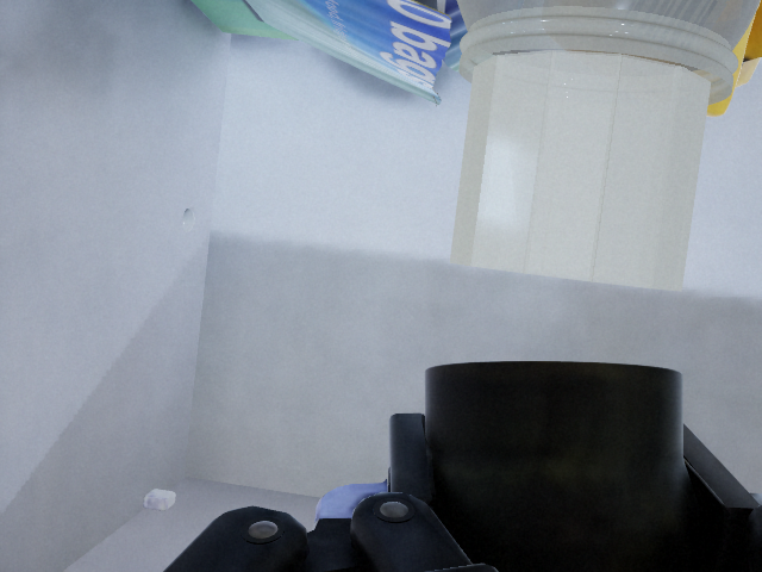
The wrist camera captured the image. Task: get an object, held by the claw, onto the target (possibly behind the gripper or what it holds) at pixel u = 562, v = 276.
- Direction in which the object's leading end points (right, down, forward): [0.02, -0.98, 0.18]

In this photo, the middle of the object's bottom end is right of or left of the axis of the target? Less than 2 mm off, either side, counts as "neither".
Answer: neither
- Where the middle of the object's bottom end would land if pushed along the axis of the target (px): (562, 276)
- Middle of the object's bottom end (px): (550, 371)

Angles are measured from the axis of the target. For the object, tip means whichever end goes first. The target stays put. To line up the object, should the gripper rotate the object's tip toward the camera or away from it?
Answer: Rotate the tip 12° toward the camera.

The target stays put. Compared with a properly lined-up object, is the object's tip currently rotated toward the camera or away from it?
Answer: The tip is rotated 12° away from the camera.
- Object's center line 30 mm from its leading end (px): (552, 538)
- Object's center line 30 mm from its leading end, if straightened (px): (529, 528)

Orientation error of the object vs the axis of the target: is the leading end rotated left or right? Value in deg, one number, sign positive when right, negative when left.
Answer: -8

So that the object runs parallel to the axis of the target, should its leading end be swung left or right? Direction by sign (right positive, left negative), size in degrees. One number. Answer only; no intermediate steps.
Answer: 8
